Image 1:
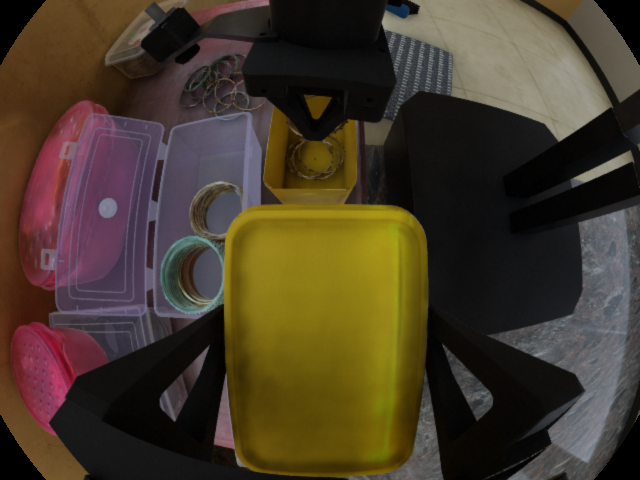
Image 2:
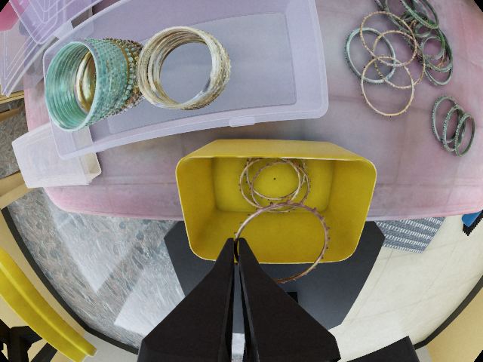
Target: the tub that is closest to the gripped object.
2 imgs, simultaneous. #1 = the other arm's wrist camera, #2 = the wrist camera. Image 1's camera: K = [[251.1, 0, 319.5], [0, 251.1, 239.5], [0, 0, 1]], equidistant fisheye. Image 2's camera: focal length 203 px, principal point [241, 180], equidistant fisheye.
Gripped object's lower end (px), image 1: [317, 114]
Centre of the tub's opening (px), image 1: [312, 129]
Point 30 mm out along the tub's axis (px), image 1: [310, 110]
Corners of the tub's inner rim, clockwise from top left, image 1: [277, 84], [352, 84], [355, 190], [263, 188]
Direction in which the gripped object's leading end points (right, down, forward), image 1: [0.14, 0.27, 0.95]
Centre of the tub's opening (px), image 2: [277, 218]
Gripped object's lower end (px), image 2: [282, 246]
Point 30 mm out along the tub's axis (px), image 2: [279, 249]
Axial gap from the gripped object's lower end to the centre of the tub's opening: 20.6 mm
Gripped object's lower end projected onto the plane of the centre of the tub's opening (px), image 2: [280, 225]
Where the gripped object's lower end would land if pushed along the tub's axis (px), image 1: [318, 127]
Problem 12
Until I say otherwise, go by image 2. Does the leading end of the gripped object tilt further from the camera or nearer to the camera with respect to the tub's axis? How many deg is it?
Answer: 6.7° further
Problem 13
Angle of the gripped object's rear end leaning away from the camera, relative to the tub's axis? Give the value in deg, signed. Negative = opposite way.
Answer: -6.7
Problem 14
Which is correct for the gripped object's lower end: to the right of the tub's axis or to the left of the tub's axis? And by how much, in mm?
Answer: 1.4 mm right
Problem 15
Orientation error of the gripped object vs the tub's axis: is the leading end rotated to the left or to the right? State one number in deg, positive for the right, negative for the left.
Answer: -8.0
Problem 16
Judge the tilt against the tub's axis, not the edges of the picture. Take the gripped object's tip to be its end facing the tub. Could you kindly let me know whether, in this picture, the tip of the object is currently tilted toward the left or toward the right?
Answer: The tip is tilted toward the left.
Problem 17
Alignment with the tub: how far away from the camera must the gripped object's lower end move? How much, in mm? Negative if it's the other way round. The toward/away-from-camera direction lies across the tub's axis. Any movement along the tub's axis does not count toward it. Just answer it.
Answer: -5.9
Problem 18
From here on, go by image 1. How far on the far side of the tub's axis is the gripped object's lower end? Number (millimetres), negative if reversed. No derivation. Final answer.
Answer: 1.8
